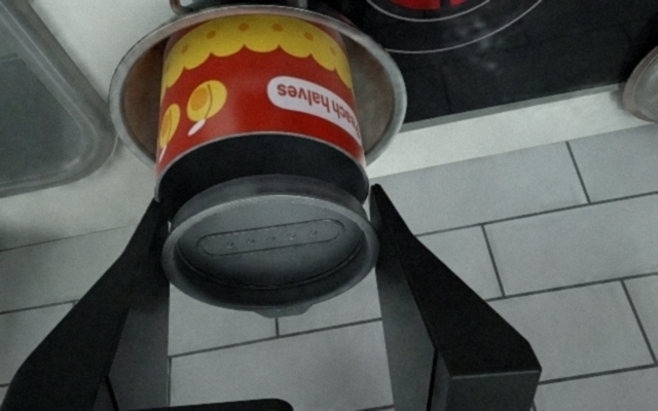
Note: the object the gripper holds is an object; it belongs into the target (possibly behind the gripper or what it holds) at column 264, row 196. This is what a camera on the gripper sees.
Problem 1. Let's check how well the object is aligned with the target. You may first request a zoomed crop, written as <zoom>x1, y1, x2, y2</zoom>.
<zoom>80, 30, 420, 370</zoom>
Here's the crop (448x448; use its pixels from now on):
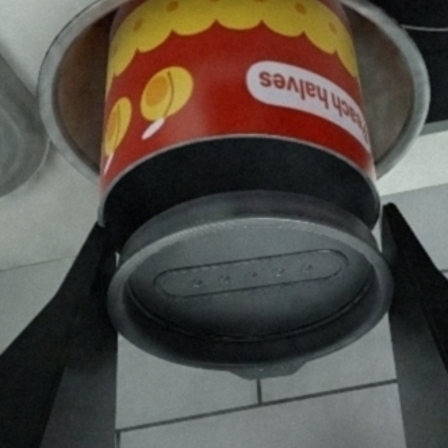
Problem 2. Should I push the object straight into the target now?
No. Swing the object's rear end 4.6° away from the camera, pivoting on its leading end. Shift the object 1 mm left and 8 mm towards the camera. Then slide it straight in.
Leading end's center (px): (251, 270)
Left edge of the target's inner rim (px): (104, 227)
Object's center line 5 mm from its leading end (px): (252, 287)
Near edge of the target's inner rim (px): (236, 134)
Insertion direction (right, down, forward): [-0.11, -0.85, 0.52]
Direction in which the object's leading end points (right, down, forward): [-0.10, -0.80, 0.59]
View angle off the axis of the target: 57.1°
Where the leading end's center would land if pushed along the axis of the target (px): (248, 237)
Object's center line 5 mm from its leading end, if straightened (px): (252, 288)
